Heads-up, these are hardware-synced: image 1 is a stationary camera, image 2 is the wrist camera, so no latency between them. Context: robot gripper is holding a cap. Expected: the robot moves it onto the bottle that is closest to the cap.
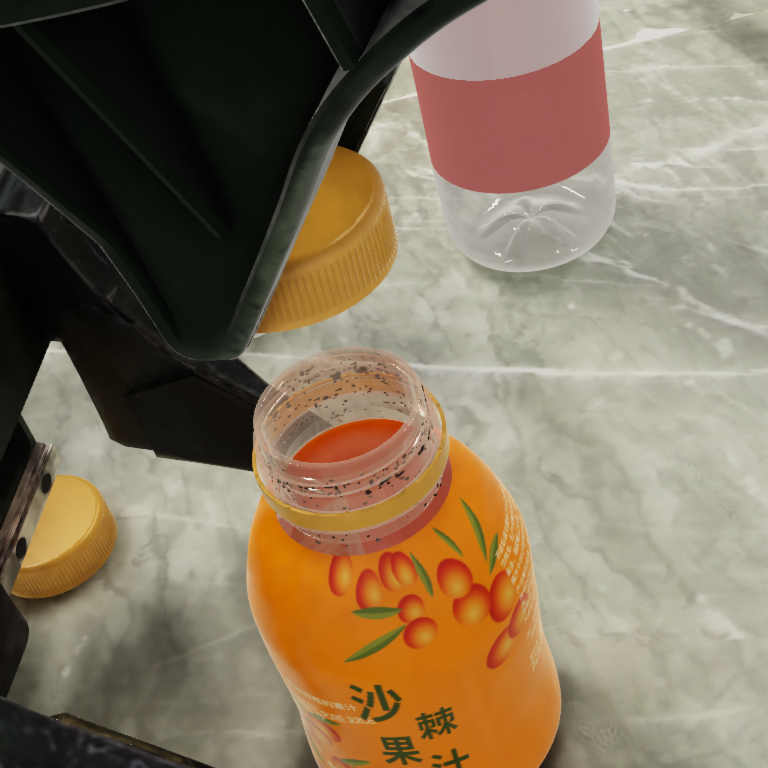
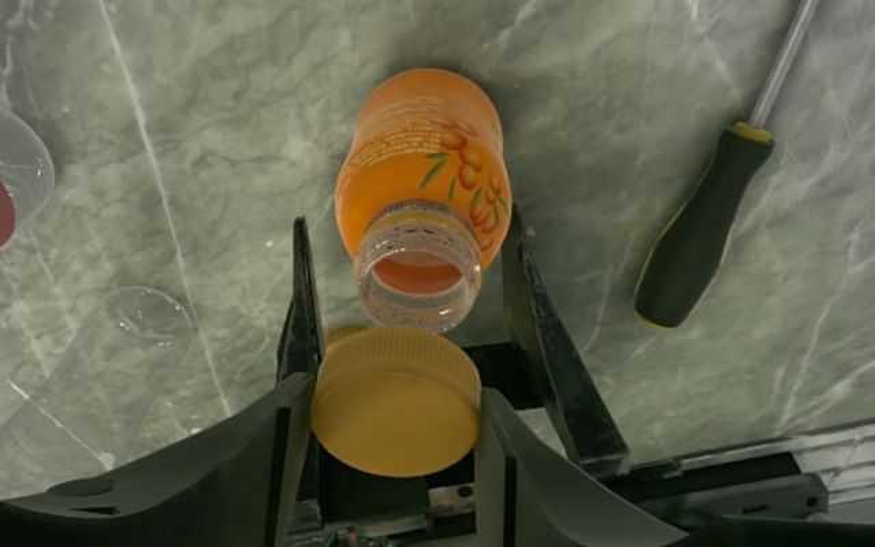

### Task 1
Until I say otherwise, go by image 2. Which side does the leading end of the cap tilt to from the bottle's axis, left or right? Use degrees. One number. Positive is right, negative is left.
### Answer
1

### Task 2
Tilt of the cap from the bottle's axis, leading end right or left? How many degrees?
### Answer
right, 1°

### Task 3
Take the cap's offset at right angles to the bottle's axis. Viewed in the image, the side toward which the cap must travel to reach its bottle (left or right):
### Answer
Right

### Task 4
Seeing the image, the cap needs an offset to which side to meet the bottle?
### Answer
The right

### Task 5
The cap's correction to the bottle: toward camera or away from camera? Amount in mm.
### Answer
Toward camera, 1.8 mm.

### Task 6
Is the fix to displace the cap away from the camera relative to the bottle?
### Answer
No

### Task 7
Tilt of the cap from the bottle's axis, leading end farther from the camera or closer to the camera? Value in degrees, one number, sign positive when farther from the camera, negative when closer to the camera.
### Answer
1
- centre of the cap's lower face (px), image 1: (289, 260)
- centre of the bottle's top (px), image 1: (336, 404)
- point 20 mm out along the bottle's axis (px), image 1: (312, 328)
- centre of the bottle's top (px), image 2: (416, 295)
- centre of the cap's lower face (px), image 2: (399, 386)
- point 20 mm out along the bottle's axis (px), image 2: (412, 342)
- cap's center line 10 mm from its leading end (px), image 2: (395, 418)
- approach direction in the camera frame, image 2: [0.02, -0.60, 0.80]
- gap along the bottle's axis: 34.5 mm
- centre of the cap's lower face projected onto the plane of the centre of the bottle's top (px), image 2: (408, 299)
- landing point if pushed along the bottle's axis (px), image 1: (332, 395)
